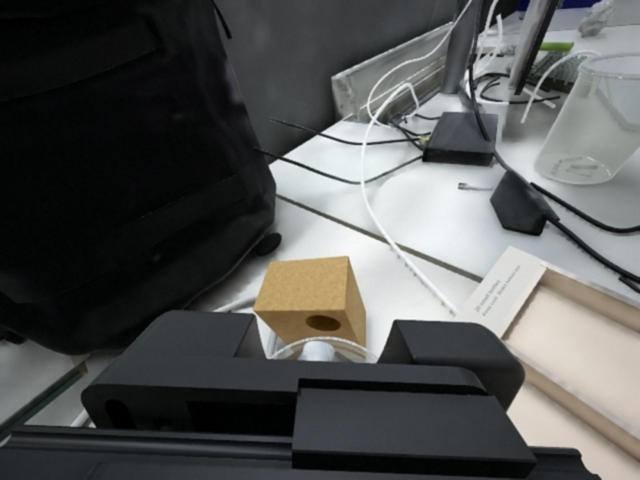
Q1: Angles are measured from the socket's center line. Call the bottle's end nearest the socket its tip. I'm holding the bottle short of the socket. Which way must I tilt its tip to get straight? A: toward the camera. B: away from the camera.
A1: A
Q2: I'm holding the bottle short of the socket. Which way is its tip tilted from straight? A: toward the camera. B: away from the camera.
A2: B
